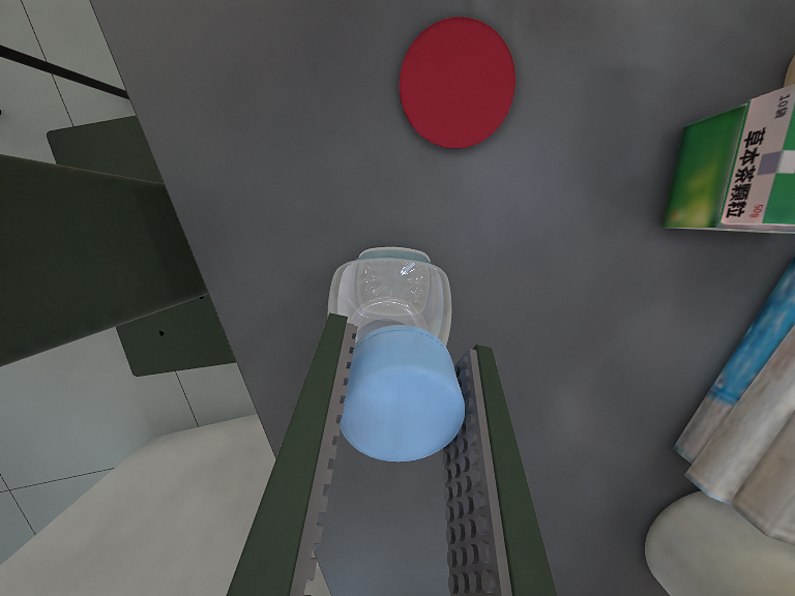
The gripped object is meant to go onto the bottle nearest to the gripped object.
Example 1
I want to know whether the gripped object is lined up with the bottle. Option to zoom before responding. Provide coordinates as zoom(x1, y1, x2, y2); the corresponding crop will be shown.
zoom(270, 250, 480, 460)
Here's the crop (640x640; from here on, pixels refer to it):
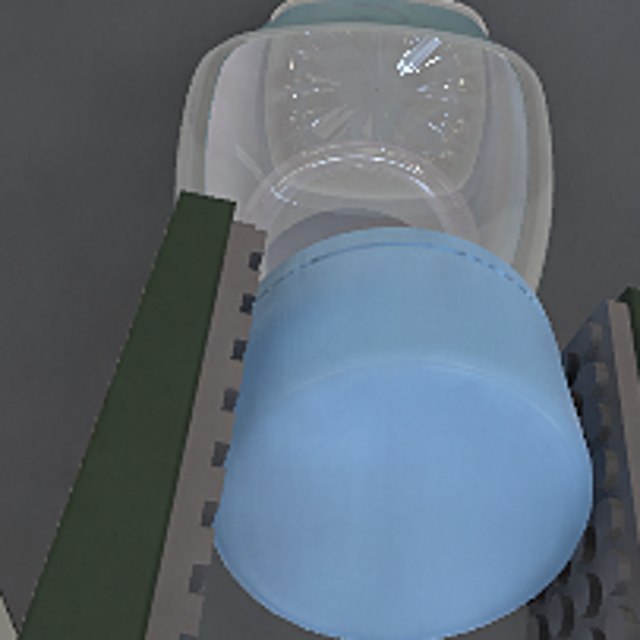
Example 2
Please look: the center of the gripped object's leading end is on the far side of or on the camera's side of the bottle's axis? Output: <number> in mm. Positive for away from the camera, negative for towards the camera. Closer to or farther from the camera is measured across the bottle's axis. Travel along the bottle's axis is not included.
-3.1
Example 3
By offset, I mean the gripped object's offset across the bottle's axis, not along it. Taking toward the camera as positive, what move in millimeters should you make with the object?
-3.1 mm
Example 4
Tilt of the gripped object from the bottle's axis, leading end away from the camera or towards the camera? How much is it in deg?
13 deg towards
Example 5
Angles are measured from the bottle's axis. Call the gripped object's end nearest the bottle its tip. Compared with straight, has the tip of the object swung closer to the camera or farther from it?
closer
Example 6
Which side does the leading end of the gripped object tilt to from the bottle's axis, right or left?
Left
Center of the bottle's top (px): (357, 262)
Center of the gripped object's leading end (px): (390, 366)
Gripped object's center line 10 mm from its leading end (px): (396, 439)
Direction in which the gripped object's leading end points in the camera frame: [-0.05, -0.43, 0.90]
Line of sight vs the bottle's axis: 19 deg
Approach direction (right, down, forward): [0.01, -0.22, 0.98]
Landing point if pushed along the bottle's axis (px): (391, 242)
